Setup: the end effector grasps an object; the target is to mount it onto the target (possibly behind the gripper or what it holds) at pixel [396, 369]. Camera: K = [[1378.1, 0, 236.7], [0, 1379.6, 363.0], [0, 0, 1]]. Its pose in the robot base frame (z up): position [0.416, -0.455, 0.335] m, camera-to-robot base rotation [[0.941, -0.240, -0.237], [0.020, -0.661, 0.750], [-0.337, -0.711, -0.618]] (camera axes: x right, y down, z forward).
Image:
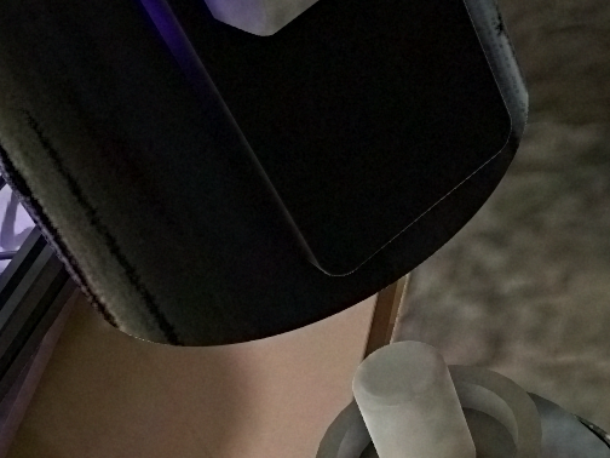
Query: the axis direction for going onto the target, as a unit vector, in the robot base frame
[0.00, 0.00, -1.00]
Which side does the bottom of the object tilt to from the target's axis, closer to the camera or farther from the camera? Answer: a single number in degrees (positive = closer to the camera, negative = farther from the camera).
-1
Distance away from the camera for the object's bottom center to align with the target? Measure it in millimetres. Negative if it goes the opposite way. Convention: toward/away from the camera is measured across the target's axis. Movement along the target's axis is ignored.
+1.2
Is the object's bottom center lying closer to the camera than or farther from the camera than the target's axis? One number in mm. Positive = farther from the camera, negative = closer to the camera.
-1.2
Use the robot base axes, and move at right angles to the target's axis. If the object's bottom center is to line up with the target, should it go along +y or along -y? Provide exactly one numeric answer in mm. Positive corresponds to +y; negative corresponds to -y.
+1.7
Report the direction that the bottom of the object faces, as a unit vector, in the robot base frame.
[0.09, 0.04, -1.00]
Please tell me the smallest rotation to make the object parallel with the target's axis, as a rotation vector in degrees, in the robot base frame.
[-2, 5, 0]
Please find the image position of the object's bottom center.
(291, 167)
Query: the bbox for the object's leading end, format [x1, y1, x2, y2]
[79, 15, 527, 346]
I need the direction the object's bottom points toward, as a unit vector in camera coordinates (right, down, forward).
[0.42, 0.66, 0.62]
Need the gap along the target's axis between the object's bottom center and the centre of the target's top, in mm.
33.2
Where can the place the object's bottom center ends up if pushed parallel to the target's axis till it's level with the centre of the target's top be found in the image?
(375, 384)
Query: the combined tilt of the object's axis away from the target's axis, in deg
5
